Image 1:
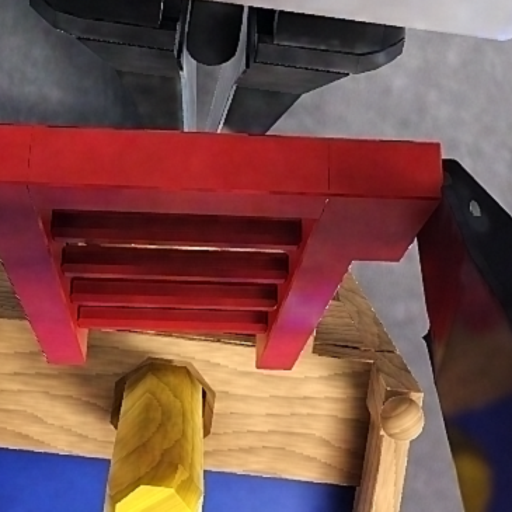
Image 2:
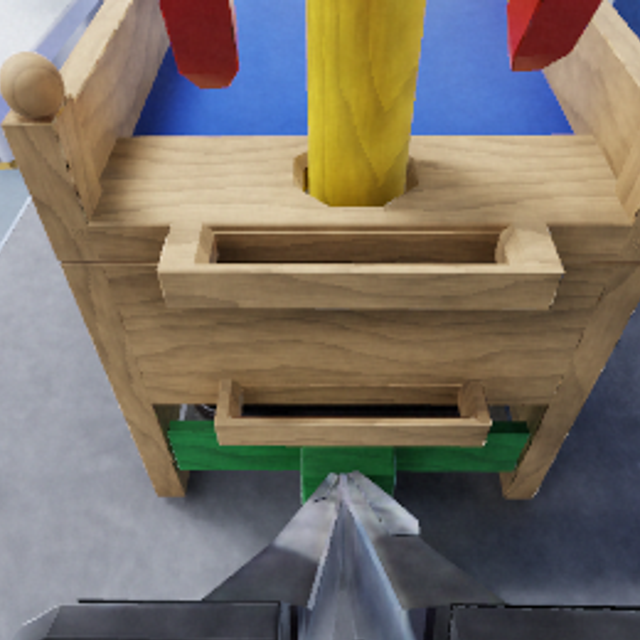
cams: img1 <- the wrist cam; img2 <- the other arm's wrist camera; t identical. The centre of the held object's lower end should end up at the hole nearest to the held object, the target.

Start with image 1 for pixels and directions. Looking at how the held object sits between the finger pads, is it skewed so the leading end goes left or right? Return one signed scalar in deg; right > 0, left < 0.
-0.6

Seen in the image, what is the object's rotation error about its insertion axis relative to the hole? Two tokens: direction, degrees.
anticlockwise 5.1

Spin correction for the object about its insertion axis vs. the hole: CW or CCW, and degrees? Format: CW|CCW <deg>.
CW 5.1

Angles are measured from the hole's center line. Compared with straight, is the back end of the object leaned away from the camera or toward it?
Toward the camera
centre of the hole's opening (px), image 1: (175, 315)
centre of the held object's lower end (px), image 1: (171, 354)
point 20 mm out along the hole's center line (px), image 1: (173, 343)
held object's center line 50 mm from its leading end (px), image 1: (174, 285)
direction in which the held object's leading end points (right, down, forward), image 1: [-0.08, 0.42, 0.91]
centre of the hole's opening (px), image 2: (357, 242)
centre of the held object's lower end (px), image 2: (370, 67)
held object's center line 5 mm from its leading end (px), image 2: (374, 37)
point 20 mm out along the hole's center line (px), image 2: (364, 118)
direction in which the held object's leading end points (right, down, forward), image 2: [-0.01, 0.17, 0.99]
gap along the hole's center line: 26.4 mm
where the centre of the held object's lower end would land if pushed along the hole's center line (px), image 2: (359, 241)
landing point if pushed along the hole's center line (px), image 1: (174, 315)
